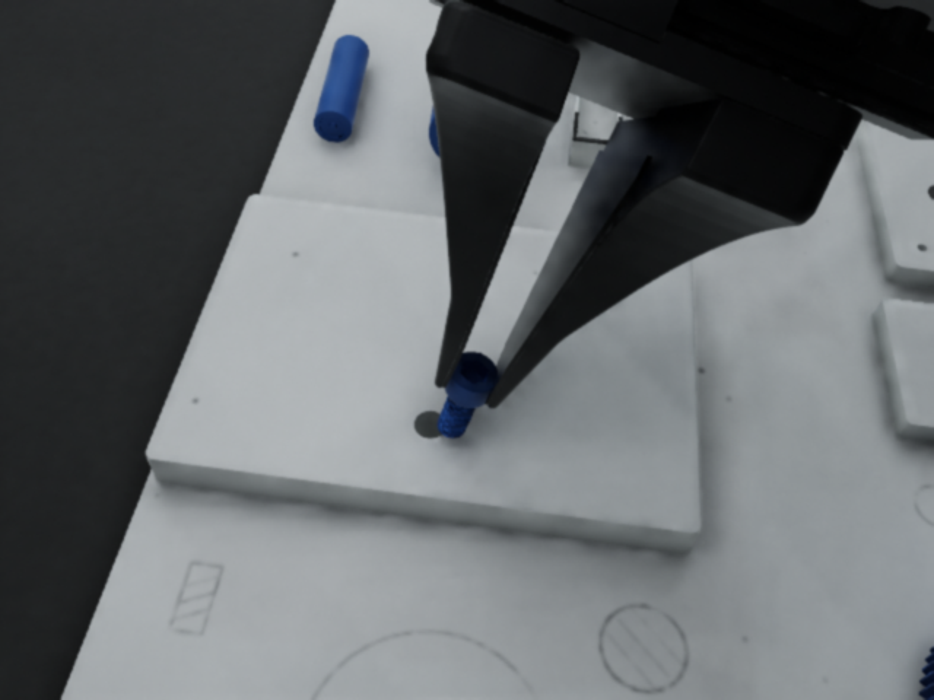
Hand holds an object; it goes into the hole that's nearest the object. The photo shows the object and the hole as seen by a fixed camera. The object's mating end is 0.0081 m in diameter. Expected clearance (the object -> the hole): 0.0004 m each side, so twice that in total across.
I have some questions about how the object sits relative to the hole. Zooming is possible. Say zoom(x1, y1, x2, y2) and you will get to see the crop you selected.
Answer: zoom(390, 340, 540, 490)
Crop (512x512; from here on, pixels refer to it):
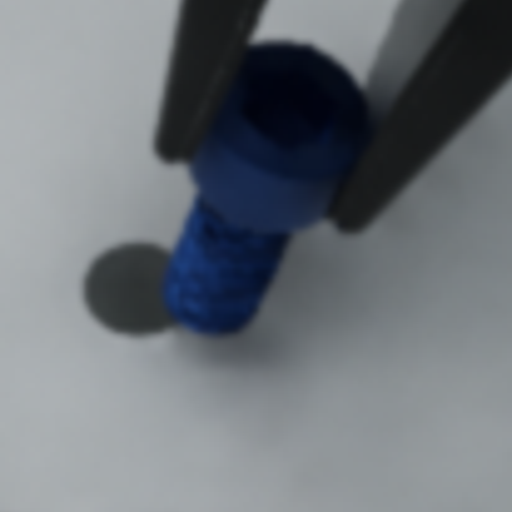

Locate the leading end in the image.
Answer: (209, 296)

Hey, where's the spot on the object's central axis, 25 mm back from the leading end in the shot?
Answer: (280, 131)

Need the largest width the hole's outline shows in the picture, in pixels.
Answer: 109 px

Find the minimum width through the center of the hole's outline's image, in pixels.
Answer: 91 px

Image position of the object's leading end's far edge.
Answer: (211, 253)

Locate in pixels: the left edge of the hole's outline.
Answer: (83, 286)

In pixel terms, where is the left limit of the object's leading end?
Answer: (160, 289)

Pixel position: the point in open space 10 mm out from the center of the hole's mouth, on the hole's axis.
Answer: (140, 220)

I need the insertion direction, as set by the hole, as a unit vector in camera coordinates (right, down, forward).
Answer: [-0.05, 0.61, 0.79]

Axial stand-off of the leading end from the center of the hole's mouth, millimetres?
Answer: 2.6 mm

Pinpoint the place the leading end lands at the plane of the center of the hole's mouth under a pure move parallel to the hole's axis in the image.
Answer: (208, 313)

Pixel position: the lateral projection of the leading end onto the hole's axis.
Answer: (139, 270)

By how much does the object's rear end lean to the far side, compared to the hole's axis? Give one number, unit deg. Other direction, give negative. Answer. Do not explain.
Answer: -2

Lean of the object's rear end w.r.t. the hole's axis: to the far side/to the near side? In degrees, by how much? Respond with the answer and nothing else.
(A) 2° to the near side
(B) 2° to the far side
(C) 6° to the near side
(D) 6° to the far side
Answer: A

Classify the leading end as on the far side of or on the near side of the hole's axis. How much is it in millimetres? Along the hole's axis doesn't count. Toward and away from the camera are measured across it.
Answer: near side, 2.2 mm

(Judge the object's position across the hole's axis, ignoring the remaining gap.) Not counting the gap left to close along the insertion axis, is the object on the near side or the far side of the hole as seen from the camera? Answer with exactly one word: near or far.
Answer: near

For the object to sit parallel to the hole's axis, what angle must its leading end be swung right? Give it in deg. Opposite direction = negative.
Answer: 10

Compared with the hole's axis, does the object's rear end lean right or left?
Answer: right

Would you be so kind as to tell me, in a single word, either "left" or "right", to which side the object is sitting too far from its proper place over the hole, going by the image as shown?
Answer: right

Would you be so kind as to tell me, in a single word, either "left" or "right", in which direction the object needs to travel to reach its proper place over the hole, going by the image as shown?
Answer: left
